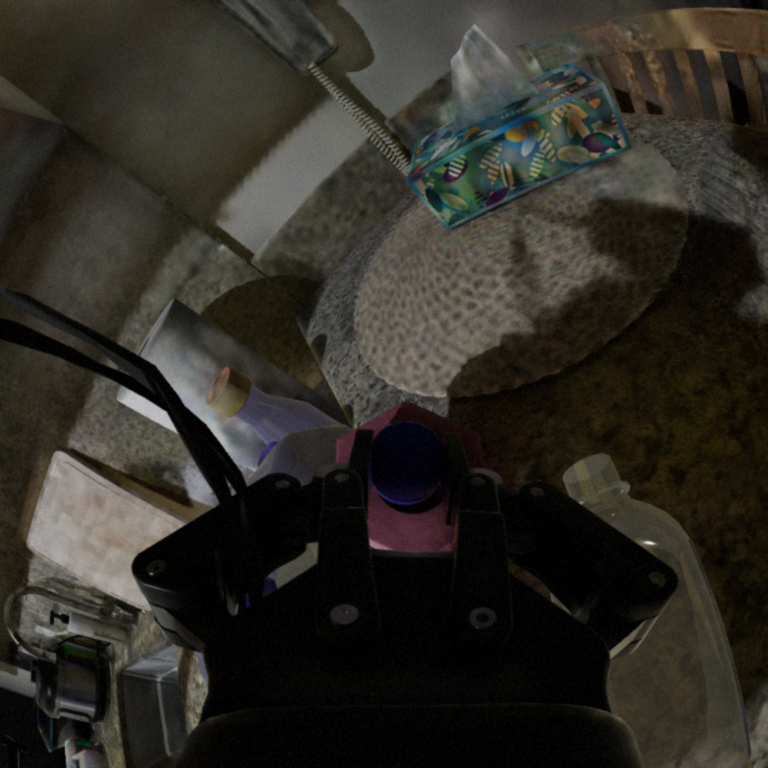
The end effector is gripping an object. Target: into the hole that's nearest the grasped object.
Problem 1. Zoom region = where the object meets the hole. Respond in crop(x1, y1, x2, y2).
crop(330, 390, 480, 540)
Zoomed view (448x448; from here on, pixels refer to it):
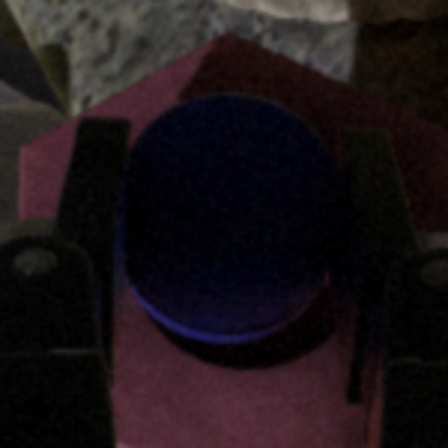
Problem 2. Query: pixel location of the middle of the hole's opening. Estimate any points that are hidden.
(247, 257)
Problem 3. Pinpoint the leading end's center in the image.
(224, 245)
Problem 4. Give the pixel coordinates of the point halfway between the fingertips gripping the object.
(227, 183)
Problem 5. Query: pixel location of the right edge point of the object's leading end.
(328, 266)
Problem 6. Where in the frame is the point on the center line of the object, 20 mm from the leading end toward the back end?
(232, 178)
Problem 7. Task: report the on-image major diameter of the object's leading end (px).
209 px
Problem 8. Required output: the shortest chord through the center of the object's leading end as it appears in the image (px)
187 px
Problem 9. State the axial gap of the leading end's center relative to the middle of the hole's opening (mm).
4.7 mm
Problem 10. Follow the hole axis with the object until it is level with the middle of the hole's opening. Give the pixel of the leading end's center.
(222, 255)
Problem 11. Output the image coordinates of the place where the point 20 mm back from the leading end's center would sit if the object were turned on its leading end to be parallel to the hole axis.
(234, 195)
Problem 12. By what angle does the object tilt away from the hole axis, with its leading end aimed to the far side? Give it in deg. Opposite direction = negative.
-7
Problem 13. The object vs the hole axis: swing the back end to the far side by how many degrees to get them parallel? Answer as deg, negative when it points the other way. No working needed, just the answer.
-7
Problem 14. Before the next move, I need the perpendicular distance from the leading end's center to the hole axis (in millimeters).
3.7 mm
